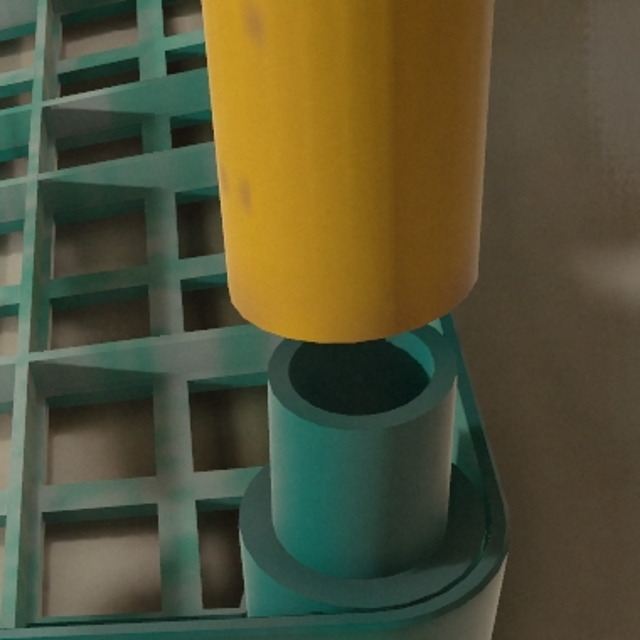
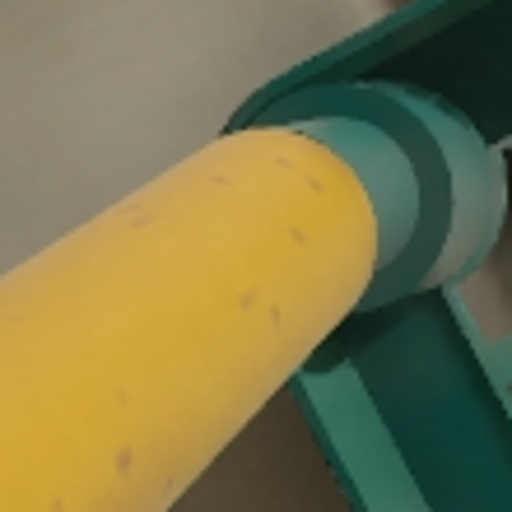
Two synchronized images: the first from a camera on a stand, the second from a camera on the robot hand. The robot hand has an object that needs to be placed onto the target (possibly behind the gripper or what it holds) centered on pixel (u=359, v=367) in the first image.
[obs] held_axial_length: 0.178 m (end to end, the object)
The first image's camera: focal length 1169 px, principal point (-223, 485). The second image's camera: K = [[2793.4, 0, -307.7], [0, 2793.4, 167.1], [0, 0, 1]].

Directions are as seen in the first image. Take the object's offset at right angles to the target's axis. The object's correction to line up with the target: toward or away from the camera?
Toward
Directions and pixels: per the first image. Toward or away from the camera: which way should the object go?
Toward the camera
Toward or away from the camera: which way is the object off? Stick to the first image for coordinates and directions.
Away from the camera
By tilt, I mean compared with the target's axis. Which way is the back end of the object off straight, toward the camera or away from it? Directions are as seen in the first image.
Away from the camera, by 7°.
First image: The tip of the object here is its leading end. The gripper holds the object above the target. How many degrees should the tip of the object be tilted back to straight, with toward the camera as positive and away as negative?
-7°
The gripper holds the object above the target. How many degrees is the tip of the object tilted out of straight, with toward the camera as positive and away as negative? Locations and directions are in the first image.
+7°
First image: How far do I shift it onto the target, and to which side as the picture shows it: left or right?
1.0 mm to the right
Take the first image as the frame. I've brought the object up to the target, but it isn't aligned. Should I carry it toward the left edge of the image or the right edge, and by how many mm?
The right edge, 1.0 mm
